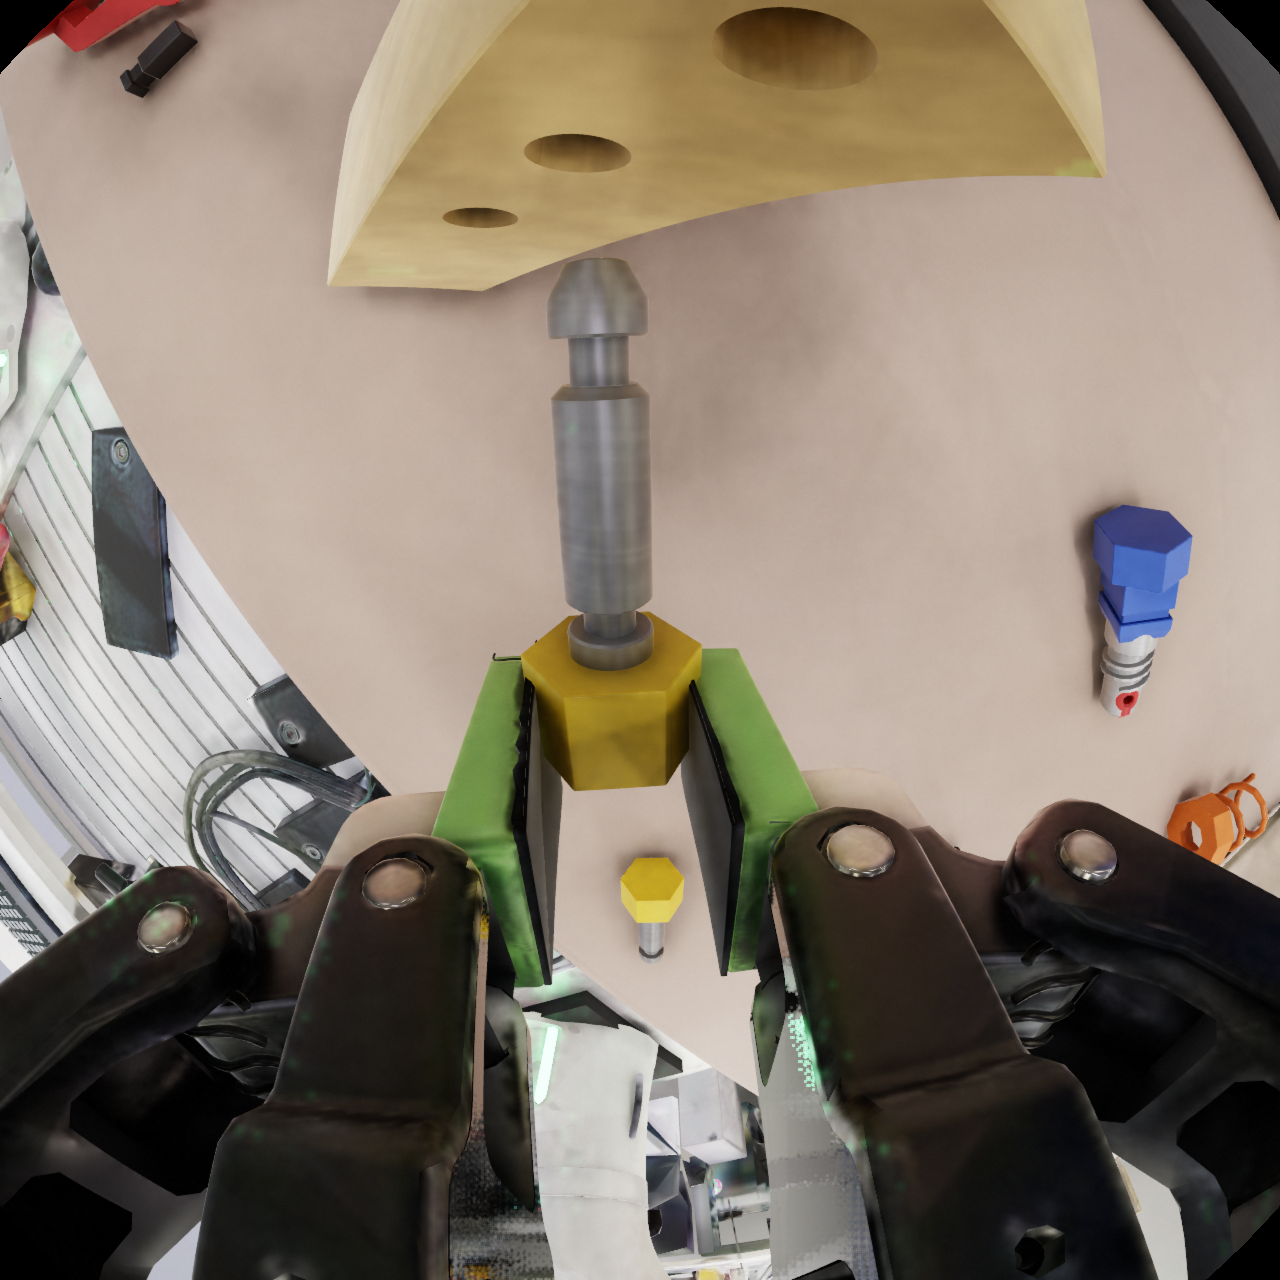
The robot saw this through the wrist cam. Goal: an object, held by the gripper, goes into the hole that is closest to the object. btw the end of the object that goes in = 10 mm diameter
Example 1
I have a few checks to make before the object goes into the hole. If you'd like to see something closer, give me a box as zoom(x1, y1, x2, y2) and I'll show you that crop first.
zoom(320, 100, 920, 700)
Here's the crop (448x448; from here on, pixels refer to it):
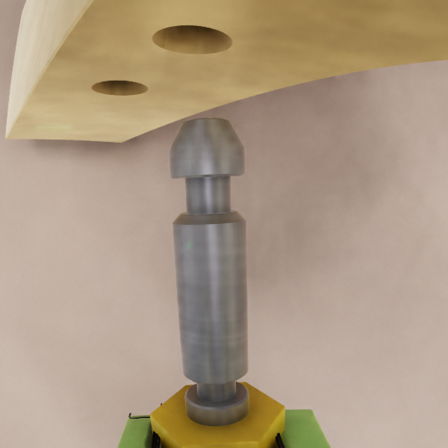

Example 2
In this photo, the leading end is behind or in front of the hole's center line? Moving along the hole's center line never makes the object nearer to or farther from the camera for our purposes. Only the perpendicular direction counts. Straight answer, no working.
In front

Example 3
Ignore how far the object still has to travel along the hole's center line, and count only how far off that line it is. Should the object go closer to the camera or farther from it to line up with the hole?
Farther

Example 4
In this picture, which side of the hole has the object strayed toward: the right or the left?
It has strayed toward the right.

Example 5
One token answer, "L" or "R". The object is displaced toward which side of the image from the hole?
R

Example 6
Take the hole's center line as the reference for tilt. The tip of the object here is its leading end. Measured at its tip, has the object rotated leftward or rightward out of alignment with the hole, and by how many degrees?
Leftward, 7°

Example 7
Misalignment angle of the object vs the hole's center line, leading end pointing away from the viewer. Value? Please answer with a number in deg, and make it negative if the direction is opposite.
-5

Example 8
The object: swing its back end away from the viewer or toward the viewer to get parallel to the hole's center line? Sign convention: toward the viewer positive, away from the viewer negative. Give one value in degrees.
5
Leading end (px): [206, 120]
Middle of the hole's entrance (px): [192, 40]
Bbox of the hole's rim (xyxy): [152, 25, 232, 54]
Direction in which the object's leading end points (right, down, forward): [-0.02, -0.87, -0.49]
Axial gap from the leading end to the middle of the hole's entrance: 12.9 mm
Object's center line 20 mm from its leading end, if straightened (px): [194, 266]
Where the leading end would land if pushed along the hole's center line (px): [214, 35]
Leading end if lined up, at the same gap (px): [183, 123]
